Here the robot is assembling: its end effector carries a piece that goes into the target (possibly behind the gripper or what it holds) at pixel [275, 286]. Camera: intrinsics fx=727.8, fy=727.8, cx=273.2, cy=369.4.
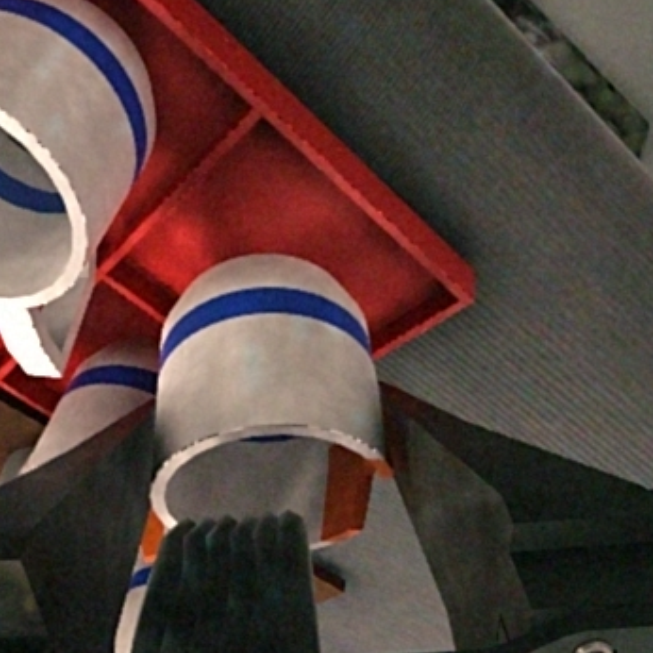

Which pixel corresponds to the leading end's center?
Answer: (263,319)
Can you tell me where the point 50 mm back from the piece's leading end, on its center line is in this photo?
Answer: (271,469)
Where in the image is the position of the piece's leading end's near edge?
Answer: (283,252)
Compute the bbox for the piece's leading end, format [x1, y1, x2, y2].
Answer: [176, 251, 350, 376]
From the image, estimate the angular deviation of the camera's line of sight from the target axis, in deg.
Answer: 41°
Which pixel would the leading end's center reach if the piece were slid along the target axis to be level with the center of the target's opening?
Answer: (273,287)
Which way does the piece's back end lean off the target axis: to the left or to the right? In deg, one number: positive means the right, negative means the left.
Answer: 14
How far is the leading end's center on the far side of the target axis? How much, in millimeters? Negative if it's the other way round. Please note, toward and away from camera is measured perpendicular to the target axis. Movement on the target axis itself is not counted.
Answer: 1
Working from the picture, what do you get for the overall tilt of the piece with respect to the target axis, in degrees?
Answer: 14°
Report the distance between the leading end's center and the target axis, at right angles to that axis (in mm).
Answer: 1 mm
